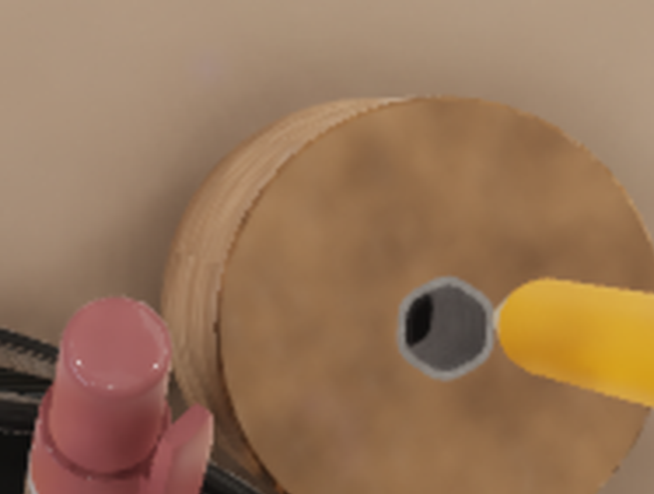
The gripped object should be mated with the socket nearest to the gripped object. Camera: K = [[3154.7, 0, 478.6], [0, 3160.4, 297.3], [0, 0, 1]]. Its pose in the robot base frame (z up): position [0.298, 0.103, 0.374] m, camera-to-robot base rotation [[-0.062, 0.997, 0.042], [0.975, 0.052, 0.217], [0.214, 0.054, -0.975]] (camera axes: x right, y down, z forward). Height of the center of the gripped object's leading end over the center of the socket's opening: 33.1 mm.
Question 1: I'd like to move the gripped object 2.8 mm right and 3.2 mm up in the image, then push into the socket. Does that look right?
Not yet. That move goes the wrong way. Shift the gripped object 2.8 mm right and 3.2 mm down in the image. Then guide it straight in.
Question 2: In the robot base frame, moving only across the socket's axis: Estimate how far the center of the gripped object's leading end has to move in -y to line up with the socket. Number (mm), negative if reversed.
-3.0
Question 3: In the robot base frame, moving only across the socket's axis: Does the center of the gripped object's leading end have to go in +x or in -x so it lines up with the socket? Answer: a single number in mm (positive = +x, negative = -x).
3.0
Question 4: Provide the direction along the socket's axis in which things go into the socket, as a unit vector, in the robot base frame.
[0.00, 0.00, -1.00]
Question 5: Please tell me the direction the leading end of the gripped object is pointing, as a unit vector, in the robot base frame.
[0.02, 0.01, -1.00]
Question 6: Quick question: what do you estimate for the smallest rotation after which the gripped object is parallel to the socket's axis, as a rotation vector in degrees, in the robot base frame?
[-1, 1, 0]
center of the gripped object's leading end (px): (494, 316)
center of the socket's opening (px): (446, 328)
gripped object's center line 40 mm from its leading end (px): (612, 341)
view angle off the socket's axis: 12.3 degrees
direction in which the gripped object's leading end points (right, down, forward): [-0.20, -0.04, 0.98]
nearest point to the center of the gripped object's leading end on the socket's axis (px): (527, 353)
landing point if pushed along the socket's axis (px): (416, 294)
